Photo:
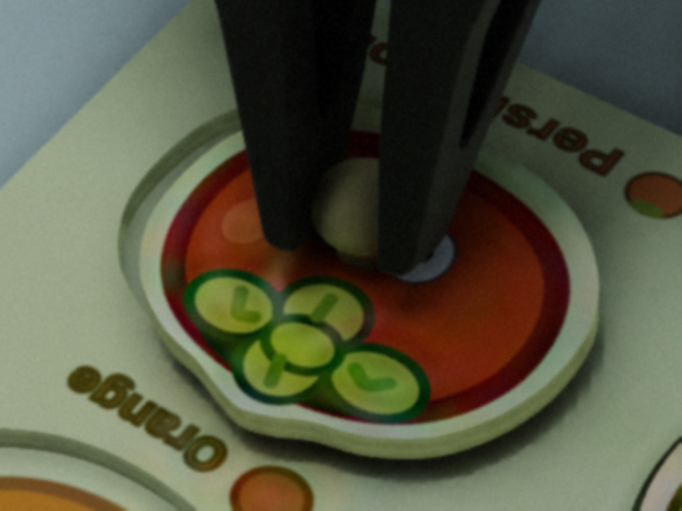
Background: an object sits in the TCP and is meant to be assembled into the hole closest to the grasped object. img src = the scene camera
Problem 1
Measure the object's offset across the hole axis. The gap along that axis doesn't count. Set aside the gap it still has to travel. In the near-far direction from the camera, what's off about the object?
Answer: It's too near the camera.
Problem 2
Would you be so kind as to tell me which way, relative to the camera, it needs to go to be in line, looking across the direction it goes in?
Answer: Away from the camera
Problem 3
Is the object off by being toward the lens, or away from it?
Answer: Toward the lens, 12 mm.
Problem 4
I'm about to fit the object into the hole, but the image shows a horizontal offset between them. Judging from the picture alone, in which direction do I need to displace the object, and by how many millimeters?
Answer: Left, 2 mm.
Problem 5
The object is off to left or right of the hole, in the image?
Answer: Right
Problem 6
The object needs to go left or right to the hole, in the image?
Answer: Left
